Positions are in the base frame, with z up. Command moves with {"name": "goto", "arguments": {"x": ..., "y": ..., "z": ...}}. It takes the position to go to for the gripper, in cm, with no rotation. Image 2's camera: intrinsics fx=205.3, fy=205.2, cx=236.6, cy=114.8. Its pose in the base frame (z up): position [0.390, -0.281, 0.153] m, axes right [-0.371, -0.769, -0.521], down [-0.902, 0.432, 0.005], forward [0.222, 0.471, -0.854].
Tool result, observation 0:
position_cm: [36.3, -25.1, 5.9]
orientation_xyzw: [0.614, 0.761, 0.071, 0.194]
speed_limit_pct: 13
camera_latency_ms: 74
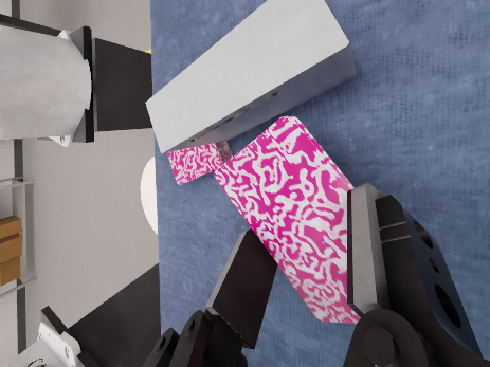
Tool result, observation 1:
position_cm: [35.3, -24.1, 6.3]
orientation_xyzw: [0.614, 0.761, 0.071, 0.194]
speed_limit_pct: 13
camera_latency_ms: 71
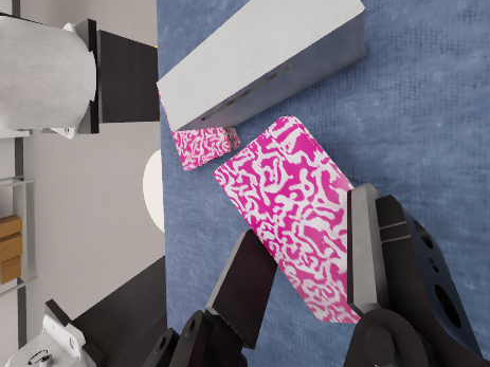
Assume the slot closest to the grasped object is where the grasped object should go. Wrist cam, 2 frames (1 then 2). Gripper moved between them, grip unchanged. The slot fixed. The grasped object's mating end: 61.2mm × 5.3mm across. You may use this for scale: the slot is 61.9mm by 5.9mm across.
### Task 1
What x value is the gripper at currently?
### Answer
35.3

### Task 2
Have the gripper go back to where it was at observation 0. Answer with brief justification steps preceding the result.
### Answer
Now at [35.3, -24.1, 6.3]
Move by [1.0, -1.0, -0.4]
x: 35.3 + 1.0 = 36.3
y: -24.1 - 1.0 = -25.1
z: 6.3 - 0.4 = 5.9
Answer: {"name": "goto", "arguments": {"x": 36.3, "y": -25.1, "z": 5.9}}
